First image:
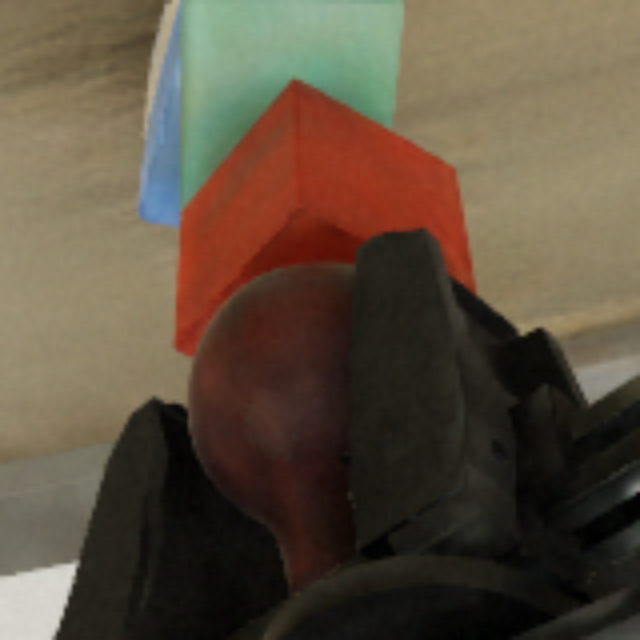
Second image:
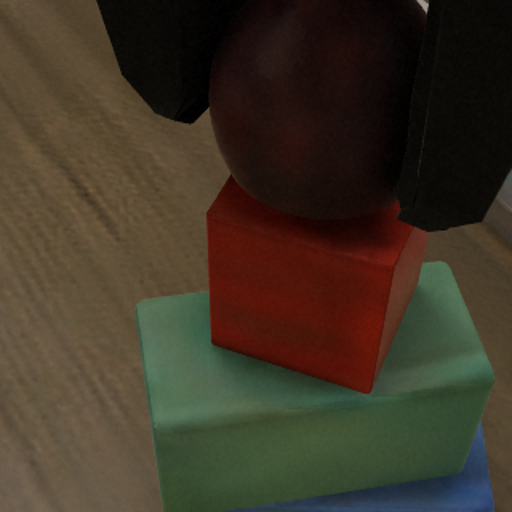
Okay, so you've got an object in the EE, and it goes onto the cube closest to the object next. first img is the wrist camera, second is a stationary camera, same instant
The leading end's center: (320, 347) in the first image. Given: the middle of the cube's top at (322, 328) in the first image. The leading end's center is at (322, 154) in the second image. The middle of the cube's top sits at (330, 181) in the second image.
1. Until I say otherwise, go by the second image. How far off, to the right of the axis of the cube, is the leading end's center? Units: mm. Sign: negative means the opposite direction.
-1
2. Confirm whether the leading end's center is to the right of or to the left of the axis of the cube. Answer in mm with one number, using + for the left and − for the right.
1
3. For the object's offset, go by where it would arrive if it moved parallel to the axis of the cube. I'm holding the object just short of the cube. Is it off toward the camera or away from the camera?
It's off toward the camera.
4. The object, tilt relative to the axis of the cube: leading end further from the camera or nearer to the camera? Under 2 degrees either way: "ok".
ok
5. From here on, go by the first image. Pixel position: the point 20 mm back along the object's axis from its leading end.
(324, 466)
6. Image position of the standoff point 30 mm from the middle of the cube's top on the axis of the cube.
(331, 504)
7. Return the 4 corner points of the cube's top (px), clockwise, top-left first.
(292, 202), (482, 301), (349, 438), (167, 354)
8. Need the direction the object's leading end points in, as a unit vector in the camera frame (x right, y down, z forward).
[-0.05, -0.70, 0.71]
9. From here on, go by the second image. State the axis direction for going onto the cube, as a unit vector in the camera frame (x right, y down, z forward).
[-0.02, 0.62, 0.78]
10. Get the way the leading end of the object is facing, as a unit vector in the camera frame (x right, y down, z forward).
[-0.03, 0.62, 0.79]
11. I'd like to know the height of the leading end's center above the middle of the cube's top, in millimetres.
5
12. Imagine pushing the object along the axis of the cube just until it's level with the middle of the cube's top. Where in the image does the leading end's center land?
(320, 184)
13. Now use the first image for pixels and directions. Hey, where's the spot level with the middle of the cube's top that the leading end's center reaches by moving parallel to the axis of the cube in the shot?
(318, 318)
